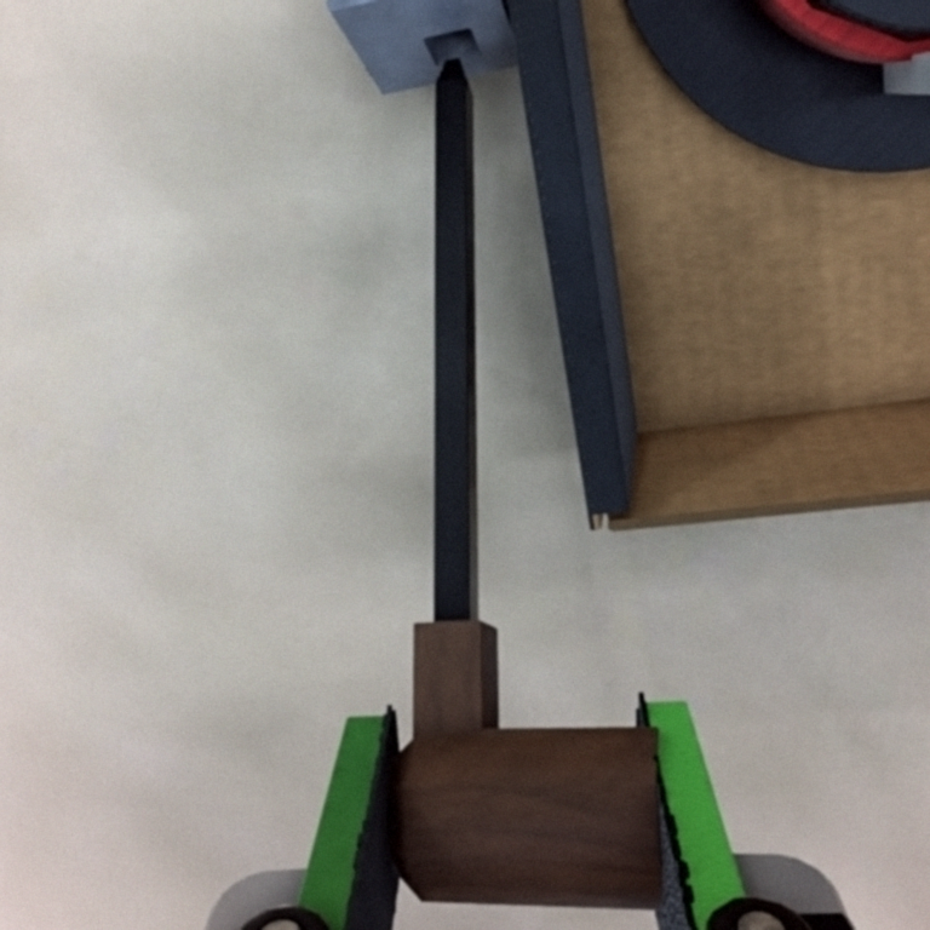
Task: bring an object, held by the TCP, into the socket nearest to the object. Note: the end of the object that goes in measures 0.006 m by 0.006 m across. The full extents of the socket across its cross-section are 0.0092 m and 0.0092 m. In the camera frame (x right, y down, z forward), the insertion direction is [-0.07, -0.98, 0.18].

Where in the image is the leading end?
x=454, y=62
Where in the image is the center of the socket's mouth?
x=452, y=47
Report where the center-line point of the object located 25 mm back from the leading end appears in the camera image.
x=454, y=178
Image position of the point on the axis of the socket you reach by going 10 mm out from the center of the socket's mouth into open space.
x=456, y=96
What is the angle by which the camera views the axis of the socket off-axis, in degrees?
56
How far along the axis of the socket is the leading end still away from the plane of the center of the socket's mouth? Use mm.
1.6 mm
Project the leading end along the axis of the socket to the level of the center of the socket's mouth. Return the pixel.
x=453, y=55
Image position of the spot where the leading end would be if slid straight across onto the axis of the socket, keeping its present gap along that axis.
x=453, y=55
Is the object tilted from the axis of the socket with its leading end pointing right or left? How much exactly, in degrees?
4° right
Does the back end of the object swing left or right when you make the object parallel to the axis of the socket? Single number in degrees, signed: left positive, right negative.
-4
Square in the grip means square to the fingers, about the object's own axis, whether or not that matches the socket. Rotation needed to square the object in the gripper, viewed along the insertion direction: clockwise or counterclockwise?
Clockwise
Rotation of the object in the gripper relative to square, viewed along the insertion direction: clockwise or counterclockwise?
Counterclockwise
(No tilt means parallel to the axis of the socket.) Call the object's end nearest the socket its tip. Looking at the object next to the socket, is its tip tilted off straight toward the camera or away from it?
Its tip is tilted off away from the camera.
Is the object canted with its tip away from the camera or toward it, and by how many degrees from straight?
Tip away from the camera, 6°
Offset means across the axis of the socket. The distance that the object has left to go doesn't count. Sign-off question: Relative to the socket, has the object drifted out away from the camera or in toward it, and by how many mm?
Out away from the camera, 2.4 mm
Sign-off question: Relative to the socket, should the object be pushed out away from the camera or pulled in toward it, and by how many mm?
In toward the camera, 2.4 mm
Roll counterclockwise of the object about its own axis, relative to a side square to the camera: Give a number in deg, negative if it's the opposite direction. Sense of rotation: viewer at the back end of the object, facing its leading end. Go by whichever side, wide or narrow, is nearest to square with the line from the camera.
16
